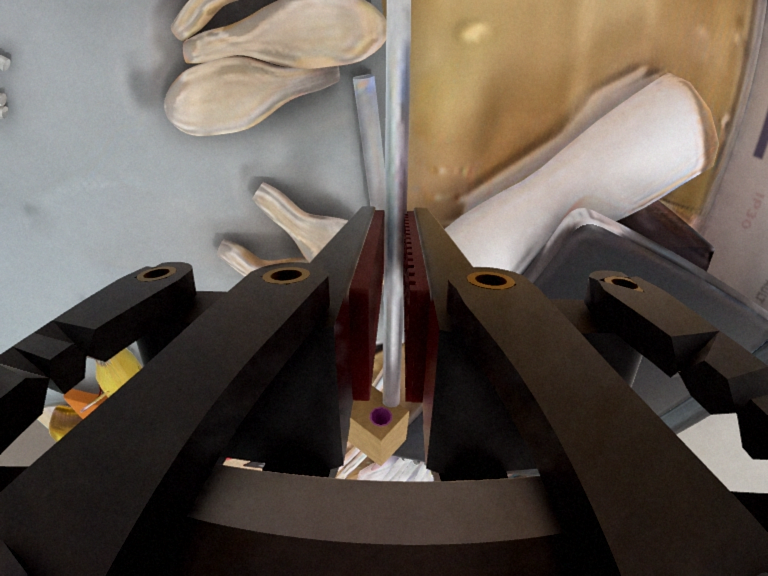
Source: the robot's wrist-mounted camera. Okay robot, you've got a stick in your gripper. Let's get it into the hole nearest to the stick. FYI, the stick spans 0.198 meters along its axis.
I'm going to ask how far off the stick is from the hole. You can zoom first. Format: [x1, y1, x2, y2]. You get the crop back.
[330, 340, 450, 460]
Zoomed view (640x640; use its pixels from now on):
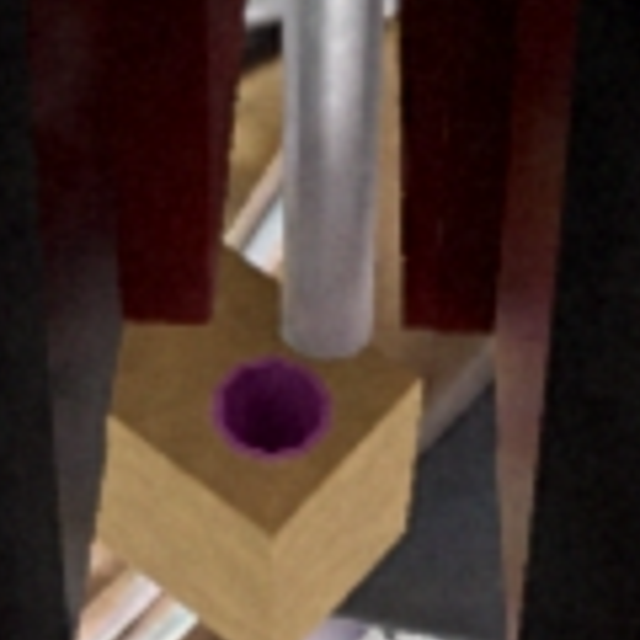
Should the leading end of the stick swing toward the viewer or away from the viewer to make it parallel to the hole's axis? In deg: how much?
Away, 15°
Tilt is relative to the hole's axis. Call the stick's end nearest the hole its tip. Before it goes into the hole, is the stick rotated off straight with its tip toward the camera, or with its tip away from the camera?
It's rotated with its tip toward the camera.
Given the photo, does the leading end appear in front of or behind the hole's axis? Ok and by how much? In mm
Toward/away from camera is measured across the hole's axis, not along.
Behind, 3.4 mm
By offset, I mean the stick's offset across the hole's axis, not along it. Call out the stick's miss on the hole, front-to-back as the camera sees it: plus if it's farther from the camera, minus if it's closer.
+3.4 mm
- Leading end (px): (326, 329)
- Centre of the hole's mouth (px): (271, 407)
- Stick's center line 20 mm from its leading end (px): (331, 126)
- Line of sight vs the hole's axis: 29°
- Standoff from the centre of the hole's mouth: 6.7 mm
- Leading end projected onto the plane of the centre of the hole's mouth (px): (324, 372)
